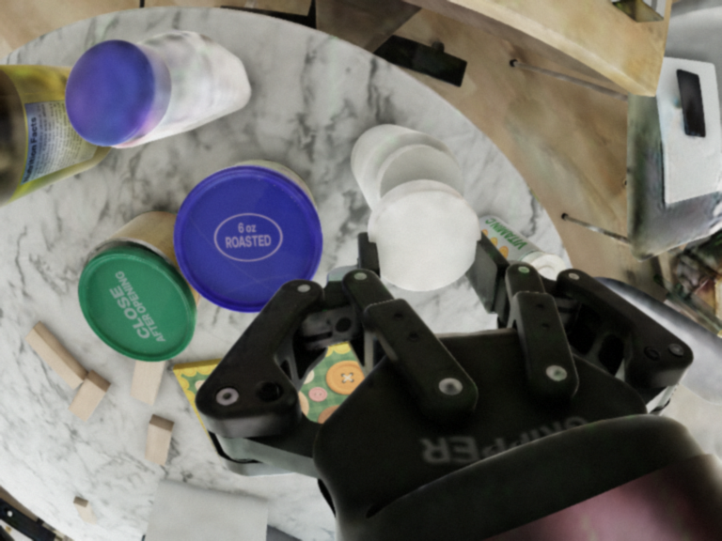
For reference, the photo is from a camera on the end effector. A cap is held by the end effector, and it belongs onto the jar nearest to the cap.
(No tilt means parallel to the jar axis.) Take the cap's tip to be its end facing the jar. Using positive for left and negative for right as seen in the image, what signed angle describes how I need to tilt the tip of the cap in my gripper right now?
4.2°

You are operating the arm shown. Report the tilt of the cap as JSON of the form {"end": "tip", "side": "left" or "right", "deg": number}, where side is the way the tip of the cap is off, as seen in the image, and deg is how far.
{"end": "tip", "side": "right", "deg": 4.2}

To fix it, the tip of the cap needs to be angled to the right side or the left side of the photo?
It needs to be angled to the left side.

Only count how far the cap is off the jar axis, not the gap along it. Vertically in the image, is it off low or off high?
Low

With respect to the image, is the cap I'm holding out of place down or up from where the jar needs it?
down

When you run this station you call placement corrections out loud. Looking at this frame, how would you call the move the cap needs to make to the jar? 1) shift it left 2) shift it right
2

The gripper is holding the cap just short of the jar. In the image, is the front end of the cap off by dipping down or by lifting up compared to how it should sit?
up

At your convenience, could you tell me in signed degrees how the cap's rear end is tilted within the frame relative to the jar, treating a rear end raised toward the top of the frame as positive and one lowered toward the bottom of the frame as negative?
-3.6°

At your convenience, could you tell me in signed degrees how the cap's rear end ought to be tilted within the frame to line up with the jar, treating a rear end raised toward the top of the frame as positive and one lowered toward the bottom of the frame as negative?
+3.6°
